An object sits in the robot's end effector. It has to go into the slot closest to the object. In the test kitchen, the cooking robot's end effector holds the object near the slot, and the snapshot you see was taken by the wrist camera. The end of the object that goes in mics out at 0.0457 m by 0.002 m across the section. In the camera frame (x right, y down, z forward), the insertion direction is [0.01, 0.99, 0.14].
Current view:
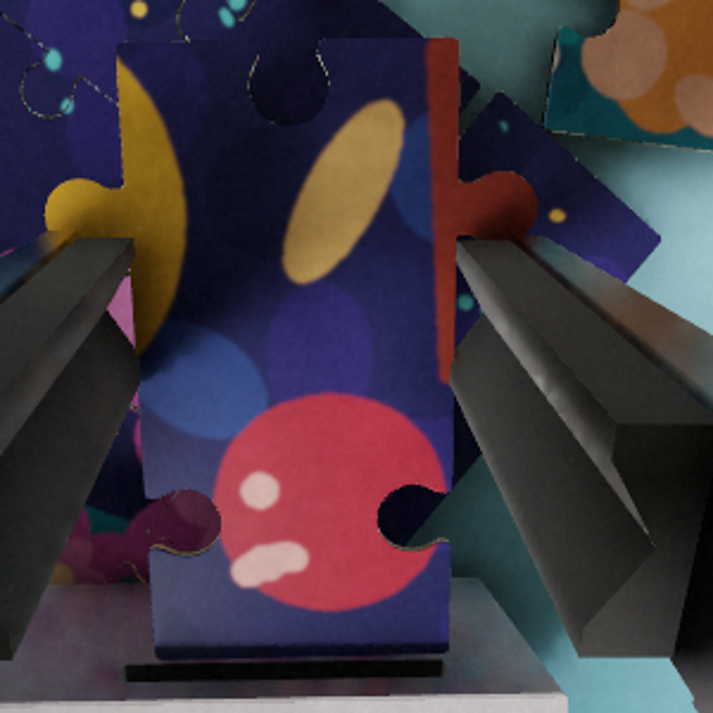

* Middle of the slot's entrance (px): (284, 670)
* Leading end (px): (302, 654)
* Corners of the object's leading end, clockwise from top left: (158, 655), (446, 648), (448, 654), (156, 660)
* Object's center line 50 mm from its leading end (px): (294, 332)
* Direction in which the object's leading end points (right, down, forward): [0.02, 0.97, 0.23]
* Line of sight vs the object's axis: 64°
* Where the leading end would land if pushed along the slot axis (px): (302, 669)
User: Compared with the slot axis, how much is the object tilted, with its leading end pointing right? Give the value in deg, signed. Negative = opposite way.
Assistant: 1
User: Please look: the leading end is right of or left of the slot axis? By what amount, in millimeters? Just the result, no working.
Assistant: Right, 2.8 mm
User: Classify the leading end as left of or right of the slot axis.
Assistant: Right
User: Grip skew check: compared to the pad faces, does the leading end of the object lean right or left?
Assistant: Right
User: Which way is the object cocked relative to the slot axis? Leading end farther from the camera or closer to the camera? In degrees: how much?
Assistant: Farther, 5°
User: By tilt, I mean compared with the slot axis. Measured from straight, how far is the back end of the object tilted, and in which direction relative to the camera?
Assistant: 5°, toward the camera
